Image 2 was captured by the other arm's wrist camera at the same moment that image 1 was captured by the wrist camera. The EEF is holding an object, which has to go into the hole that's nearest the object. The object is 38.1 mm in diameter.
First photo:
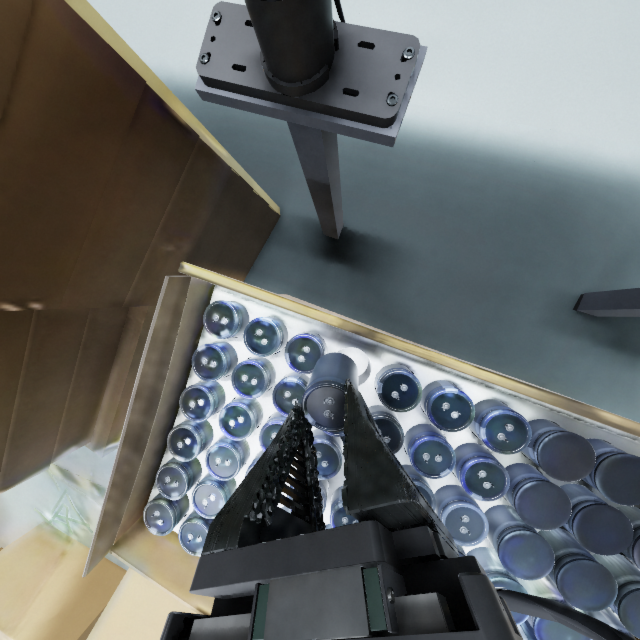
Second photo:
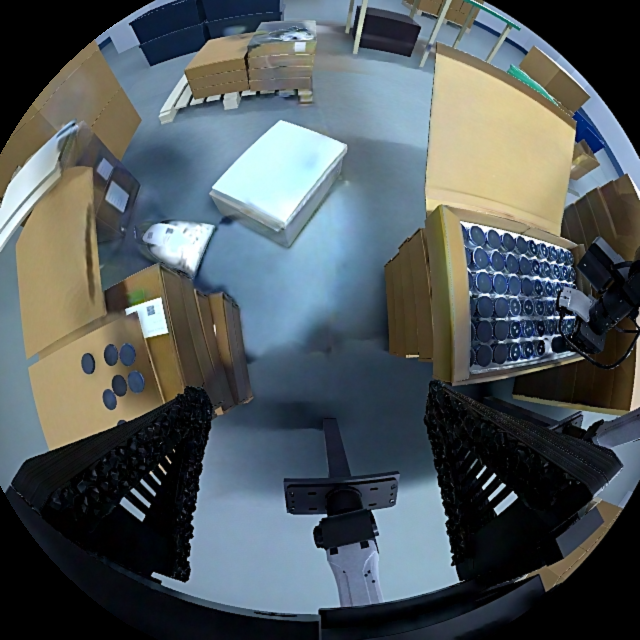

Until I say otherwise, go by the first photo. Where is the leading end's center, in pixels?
(336, 372)
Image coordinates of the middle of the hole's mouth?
(351, 367)
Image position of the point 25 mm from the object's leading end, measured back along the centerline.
(332, 387)
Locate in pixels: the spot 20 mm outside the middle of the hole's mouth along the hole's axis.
(351, 372)
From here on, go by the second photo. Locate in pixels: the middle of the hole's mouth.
(545, 346)
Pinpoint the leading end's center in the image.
(556, 345)
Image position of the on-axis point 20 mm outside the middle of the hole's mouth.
(551, 346)
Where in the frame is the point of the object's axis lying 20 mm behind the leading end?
(562, 343)
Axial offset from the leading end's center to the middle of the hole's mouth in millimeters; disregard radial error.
Unclear at this size: about 0 to 57 mm. A closer look would help.
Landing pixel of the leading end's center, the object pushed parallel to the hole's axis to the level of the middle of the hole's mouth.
(548, 344)
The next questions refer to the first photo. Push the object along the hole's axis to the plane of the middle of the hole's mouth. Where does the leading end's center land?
(337, 365)
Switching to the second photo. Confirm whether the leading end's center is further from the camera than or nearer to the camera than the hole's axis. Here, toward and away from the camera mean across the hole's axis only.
Further
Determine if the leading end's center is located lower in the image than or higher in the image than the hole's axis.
Higher
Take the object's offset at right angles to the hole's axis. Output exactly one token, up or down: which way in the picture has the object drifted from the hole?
up
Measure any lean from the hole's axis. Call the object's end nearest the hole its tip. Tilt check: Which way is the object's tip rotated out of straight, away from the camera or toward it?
The tip is rotated 4° away from the camera.
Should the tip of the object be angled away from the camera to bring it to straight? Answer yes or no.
no
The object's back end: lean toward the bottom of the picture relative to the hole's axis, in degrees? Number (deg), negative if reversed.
-13
